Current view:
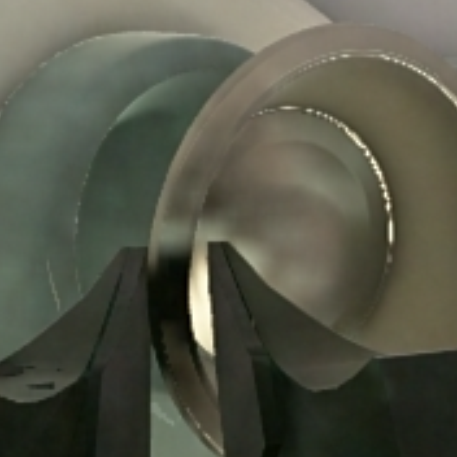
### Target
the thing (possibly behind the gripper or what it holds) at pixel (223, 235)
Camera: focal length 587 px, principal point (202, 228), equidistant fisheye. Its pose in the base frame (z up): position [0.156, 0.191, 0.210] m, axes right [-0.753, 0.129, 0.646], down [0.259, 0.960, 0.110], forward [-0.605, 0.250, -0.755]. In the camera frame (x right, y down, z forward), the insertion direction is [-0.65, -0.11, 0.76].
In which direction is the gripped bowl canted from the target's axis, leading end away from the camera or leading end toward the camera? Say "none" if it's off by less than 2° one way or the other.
away

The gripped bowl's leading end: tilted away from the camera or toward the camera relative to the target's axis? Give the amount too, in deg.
away, 15°

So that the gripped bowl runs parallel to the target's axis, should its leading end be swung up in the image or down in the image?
down

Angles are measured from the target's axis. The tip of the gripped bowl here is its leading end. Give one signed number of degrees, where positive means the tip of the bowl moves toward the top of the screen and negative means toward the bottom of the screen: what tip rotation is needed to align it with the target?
-2

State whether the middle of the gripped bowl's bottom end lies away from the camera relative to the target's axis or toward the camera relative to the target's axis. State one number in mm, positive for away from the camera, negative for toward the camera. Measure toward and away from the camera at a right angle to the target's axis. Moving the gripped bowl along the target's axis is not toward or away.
0.8

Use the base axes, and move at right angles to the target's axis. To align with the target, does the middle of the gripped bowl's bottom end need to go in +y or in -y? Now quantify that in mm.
-y, 0.1 mm

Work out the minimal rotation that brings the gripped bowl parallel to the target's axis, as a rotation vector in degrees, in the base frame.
[-4, -14, 0]

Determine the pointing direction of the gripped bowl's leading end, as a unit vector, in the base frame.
[-0.24, 0.06, -0.97]

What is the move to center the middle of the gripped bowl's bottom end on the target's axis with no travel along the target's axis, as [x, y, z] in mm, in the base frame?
[0.8, -0.1, 0.0]
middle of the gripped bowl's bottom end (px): (291, 246)
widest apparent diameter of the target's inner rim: 330 px
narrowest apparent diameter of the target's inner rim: 248 px
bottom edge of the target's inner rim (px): (194, 395)
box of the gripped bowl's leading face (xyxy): [160, 104, 392, 380]
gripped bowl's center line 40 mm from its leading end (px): (370, 265)
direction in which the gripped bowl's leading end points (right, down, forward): [-0.43, -0.11, 0.90]
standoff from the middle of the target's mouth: 32.9 mm
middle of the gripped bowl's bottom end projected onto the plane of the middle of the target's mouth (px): (224, 234)
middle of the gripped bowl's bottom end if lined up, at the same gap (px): (289, 246)
